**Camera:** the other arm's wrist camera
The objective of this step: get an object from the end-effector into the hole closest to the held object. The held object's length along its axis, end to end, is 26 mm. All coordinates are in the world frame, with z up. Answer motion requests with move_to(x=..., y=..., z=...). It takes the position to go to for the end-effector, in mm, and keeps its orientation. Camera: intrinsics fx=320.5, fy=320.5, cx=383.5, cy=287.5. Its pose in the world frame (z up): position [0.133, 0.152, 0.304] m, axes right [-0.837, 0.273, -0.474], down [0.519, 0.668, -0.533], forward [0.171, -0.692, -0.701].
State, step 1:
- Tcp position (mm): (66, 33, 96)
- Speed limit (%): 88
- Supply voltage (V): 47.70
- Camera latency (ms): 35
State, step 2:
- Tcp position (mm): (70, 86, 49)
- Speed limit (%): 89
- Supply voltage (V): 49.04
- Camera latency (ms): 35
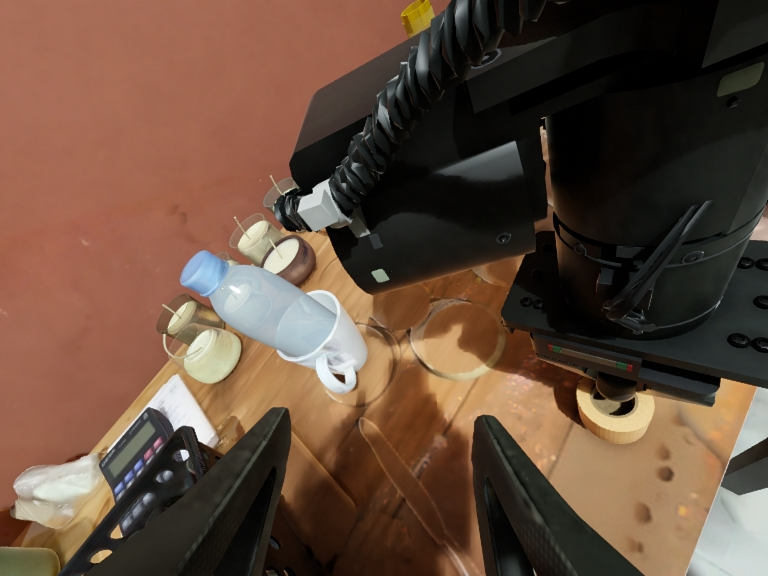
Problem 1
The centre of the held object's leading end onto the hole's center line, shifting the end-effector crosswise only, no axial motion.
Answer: move_to(x=75, y=91, z=49)

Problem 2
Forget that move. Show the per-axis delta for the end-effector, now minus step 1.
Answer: (4, 53, -47)
